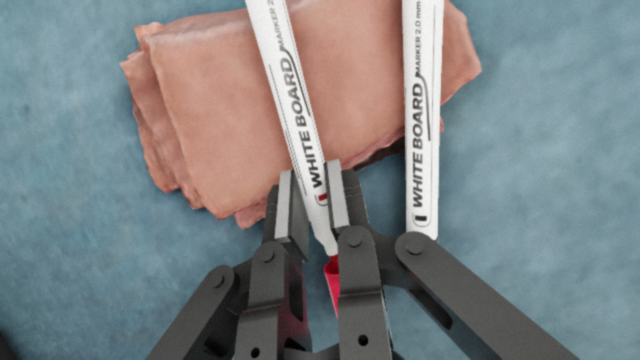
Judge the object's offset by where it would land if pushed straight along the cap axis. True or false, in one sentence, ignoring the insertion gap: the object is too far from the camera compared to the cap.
False, it is not too far from the camera.
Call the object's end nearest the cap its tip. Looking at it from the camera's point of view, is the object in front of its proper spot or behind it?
front
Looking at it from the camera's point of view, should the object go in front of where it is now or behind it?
behind
